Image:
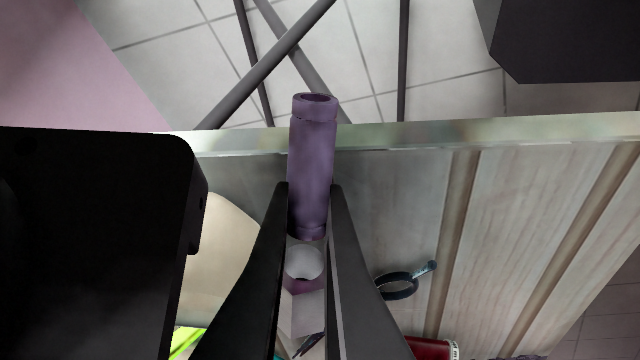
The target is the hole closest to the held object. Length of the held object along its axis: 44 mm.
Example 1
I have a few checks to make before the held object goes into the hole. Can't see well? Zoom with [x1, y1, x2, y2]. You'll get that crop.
[140, 90, 390, 340]
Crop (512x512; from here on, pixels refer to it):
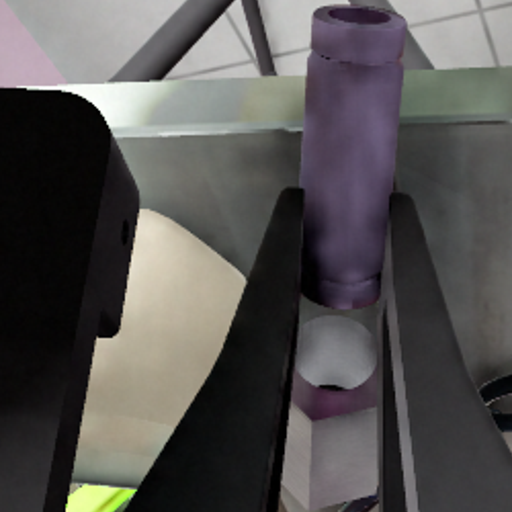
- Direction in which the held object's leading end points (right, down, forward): [-0.07, 0.90, 0.43]
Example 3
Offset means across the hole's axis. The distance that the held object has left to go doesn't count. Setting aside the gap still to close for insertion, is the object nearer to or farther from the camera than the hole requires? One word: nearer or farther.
farther
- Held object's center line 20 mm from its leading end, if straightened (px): [346, 211]
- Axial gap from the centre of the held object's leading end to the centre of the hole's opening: 17.4 mm
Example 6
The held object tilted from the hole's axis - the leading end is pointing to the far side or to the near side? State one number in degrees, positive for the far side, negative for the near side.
-25
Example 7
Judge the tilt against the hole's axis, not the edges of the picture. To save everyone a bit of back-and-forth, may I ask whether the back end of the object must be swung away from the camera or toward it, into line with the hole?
Toward
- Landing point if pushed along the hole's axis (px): [335, 343]
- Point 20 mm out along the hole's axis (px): [339, 287]
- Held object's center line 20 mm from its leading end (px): [348, 173]
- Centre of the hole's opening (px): [334, 350]
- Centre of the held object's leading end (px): [340, 288]
